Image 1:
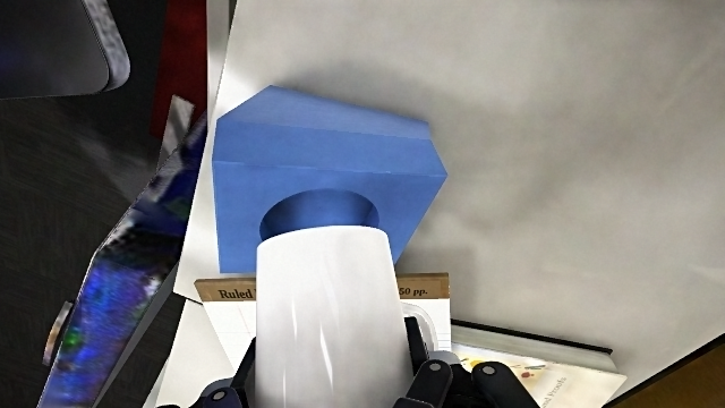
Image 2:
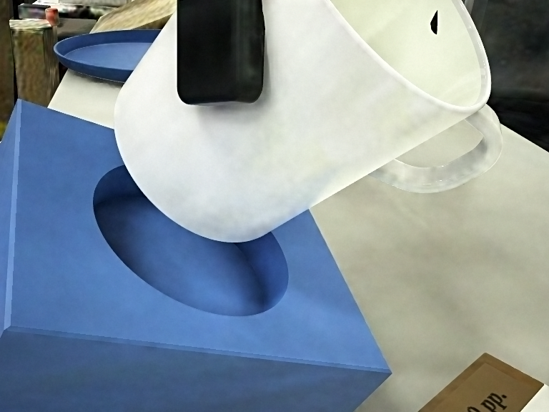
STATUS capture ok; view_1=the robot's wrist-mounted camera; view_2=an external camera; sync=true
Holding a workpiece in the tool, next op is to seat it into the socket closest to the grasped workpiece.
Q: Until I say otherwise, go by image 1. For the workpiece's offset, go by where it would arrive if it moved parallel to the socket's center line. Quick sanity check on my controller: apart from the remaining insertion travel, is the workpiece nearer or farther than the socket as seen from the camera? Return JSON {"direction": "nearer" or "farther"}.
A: {"direction": "nearer"}
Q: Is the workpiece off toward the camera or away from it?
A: toward
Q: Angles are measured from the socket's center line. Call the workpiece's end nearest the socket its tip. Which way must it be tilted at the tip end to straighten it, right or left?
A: left
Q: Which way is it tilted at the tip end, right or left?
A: right
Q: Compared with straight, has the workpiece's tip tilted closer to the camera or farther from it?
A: Closer to the camera.
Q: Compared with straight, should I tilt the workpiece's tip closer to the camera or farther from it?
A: Farther from the camera.
